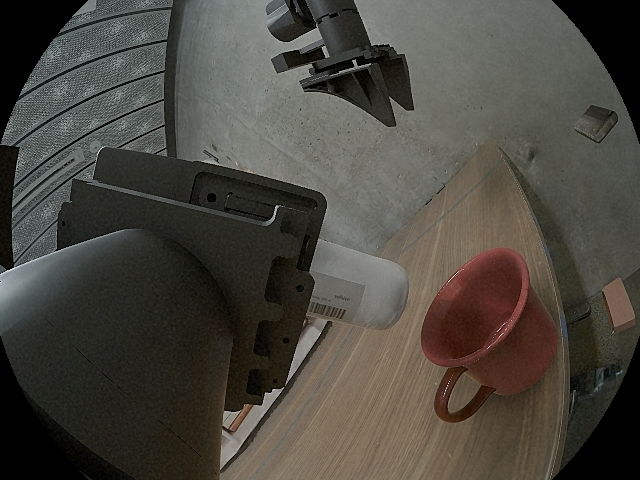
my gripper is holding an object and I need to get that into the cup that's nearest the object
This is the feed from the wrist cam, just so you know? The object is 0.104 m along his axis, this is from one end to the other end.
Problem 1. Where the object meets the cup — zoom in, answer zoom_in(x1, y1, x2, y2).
zoom_in(250, 190, 540, 480)
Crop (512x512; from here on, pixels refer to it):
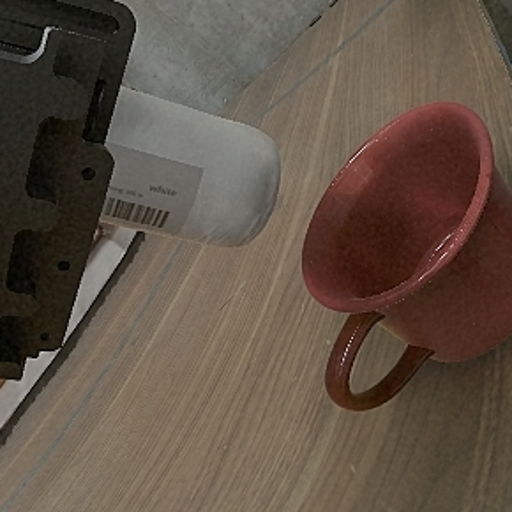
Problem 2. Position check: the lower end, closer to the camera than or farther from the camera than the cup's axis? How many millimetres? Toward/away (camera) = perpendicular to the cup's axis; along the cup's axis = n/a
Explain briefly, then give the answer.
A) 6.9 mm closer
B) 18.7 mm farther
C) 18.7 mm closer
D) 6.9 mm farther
Lower end at [259, 193], cup at [385, 196]
Gap along the axis ≈ 36.2 mm
Pushed straight in, it lands at [318, 240]
Its miss has a component of 24.1 px farther from the camera
Scale that way ≈ 1.29 px/mm
Offset = 24.1 / 1.29 = 18.7 mm
=> B
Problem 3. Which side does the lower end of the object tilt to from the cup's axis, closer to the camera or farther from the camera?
farther
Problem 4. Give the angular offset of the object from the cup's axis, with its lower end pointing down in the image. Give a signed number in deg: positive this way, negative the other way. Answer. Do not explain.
-22
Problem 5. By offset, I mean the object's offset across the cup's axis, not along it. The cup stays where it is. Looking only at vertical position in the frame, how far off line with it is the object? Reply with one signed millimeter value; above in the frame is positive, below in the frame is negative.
-31.0 mm
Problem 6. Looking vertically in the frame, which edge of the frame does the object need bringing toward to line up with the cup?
The top edge
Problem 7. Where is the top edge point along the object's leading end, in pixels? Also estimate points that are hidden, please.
[277, 144]
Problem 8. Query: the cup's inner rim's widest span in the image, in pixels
227
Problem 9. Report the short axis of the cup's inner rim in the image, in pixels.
126
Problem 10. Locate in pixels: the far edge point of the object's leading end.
[245, 178]
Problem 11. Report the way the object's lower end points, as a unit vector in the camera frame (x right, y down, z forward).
[0.96, 0.28, 0.00]
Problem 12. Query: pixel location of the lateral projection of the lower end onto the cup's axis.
[325, 140]
